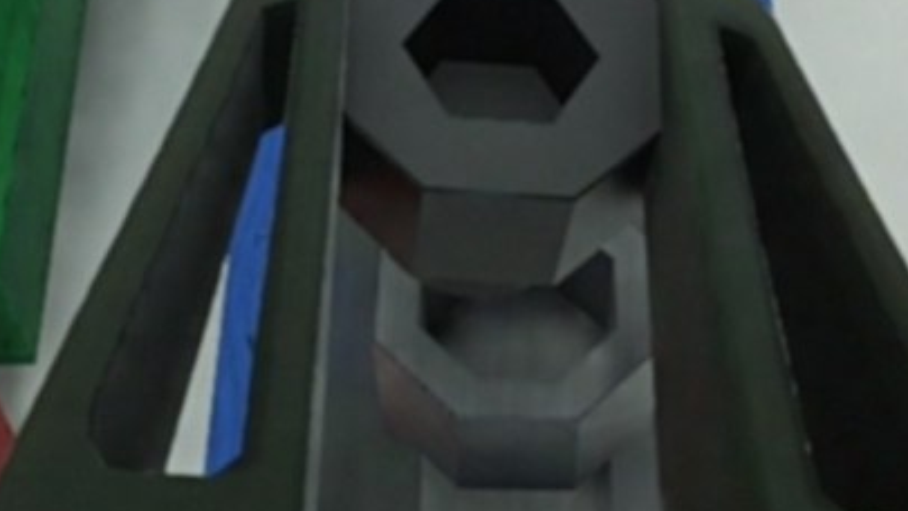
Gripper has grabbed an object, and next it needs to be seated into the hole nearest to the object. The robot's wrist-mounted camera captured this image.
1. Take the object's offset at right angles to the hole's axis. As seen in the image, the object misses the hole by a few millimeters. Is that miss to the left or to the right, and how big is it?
To the left, 3.9 mm
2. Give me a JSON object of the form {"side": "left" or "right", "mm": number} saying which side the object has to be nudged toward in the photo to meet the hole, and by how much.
{"side": "right", "mm": 3.9}
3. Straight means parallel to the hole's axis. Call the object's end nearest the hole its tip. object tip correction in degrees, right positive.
6.2
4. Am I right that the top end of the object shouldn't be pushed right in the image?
Yes
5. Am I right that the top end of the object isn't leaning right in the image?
No
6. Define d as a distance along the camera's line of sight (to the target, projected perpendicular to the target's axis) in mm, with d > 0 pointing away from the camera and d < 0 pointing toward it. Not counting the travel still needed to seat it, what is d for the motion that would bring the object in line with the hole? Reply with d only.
3.1
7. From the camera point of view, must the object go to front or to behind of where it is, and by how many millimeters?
To behind, 3.1 mm
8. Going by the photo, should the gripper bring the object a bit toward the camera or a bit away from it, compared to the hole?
A bit away from the camera, 3.1 mm.
